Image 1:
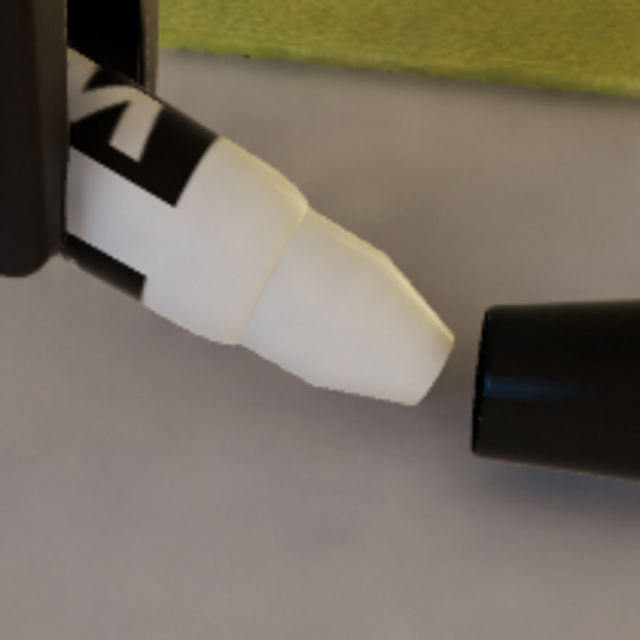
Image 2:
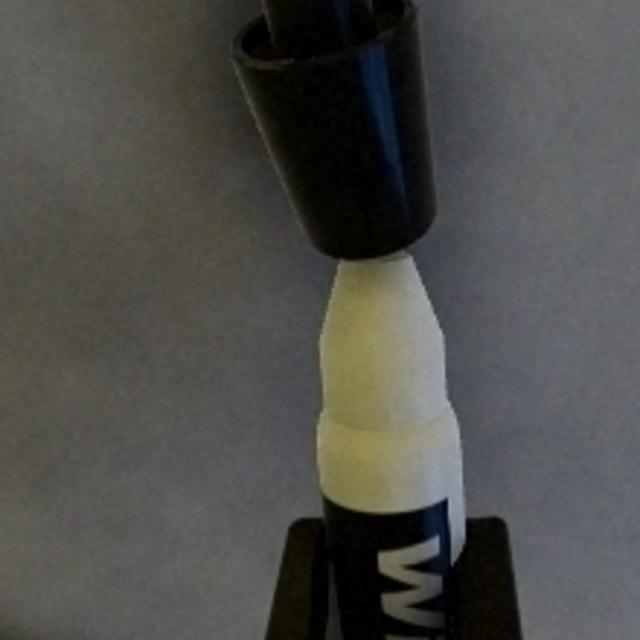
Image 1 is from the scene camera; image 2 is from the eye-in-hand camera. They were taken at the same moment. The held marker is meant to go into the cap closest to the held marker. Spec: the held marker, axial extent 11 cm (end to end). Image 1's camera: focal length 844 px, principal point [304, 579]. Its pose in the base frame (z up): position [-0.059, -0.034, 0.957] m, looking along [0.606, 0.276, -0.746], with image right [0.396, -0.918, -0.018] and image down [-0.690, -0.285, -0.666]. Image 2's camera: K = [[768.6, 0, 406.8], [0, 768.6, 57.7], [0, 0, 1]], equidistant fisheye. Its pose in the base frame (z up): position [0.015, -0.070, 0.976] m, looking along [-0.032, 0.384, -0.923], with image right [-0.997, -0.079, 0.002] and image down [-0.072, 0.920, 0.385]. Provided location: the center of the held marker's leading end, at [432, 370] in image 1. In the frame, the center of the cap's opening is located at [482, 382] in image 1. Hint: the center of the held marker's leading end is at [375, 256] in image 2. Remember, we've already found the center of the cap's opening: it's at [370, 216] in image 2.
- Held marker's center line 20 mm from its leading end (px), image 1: [261, 269]
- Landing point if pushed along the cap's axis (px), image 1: [483, 373]
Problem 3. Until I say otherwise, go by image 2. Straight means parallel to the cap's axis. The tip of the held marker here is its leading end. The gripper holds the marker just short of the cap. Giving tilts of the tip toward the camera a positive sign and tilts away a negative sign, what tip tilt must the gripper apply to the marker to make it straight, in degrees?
+26°
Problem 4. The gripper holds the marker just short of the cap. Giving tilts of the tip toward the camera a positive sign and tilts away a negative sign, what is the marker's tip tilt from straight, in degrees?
-26°
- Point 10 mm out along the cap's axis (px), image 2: [388, 283]
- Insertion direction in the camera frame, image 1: [0.99, 0.09, -0.12]
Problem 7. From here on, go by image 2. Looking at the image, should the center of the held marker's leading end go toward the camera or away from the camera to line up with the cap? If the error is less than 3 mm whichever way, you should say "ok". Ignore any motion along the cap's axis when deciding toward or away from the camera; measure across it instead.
ok
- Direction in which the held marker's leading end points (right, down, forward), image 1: [0.87, 0.46, 0.16]
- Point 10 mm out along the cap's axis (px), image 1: [384, 377]
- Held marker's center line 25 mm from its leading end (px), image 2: [389, 454]
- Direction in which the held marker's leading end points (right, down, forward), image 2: [-0.06, -1.00, 0.06]
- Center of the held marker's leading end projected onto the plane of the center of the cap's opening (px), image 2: [366, 221]
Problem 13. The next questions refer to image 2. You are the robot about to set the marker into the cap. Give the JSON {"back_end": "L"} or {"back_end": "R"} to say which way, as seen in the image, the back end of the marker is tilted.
{"back_end": "L"}
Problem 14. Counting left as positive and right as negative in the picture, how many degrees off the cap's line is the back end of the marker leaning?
11°
